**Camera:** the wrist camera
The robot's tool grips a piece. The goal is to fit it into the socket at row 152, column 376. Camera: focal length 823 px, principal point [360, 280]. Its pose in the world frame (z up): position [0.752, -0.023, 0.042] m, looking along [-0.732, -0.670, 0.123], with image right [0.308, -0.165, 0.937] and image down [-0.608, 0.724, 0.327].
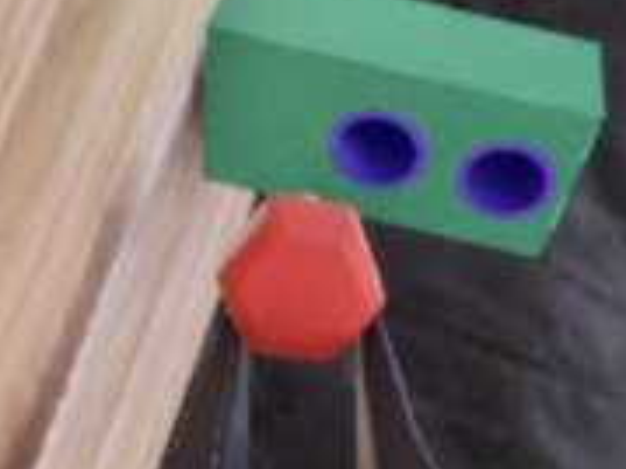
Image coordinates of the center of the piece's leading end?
[298, 222]
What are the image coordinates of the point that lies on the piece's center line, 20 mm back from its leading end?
[300, 260]
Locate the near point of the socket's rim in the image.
[386, 120]
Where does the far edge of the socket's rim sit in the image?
[367, 181]
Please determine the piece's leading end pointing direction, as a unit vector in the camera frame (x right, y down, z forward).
[-0.08, -0.39, 0.92]
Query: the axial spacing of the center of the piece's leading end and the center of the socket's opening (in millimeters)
22.2
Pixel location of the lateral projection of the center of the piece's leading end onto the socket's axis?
[359, 224]
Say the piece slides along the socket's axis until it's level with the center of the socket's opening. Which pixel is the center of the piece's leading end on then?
[321, 150]
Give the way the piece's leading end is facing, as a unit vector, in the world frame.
[-0.46, -0.88, -0.09]
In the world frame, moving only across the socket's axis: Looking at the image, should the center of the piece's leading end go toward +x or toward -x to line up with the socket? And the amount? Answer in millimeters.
4.7 mm +x
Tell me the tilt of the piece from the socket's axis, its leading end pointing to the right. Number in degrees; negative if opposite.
-7
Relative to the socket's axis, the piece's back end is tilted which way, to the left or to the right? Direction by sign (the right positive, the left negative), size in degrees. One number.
+7
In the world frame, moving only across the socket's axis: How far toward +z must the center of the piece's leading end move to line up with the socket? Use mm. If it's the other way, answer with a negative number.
+10.7
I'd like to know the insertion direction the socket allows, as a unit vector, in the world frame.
[0.00, -1.00, 0.00]
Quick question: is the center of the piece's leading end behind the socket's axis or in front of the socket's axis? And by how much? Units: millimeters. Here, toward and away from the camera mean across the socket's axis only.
3.7 mm behind
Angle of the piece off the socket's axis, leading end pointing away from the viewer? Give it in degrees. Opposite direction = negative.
+27
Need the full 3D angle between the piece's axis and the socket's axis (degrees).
28
